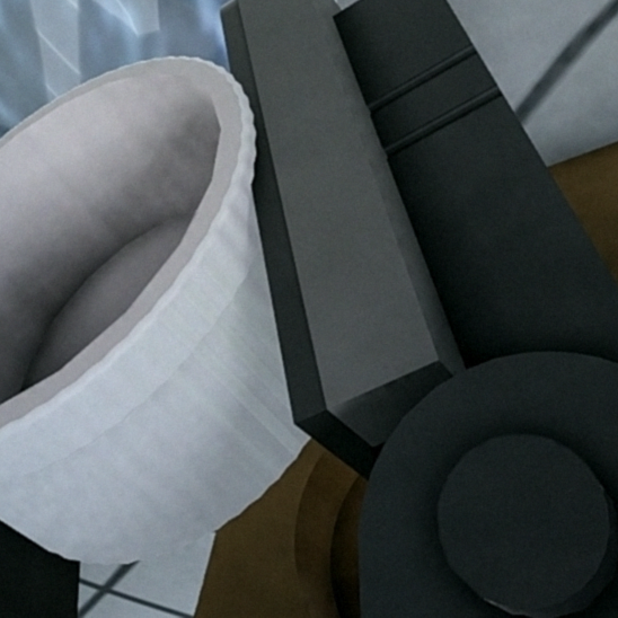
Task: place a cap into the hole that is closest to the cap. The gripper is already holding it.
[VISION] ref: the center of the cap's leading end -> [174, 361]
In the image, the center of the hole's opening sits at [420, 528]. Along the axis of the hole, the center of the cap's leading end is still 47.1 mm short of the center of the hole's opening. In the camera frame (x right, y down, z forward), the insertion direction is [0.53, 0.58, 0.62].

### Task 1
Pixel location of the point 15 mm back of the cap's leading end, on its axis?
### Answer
[48, 239]
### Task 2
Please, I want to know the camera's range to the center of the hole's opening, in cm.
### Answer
10.1 cm
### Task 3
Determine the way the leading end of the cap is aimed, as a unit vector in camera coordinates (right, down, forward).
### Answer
[0.53, 0.65, 0.54]
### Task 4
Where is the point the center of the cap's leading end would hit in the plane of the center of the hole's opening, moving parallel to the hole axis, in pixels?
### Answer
[409, 546]
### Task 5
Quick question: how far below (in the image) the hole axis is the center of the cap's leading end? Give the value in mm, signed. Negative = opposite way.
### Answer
2
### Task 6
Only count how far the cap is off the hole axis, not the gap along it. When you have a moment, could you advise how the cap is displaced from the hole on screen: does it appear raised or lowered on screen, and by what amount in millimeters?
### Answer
Lowered, 2 mm
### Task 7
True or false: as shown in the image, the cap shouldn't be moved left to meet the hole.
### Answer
True
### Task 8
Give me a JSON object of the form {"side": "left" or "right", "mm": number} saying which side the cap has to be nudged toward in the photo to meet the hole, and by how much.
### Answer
{"side": "right", "mm": 2}
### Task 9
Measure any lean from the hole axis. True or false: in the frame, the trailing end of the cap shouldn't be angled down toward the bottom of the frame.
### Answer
False
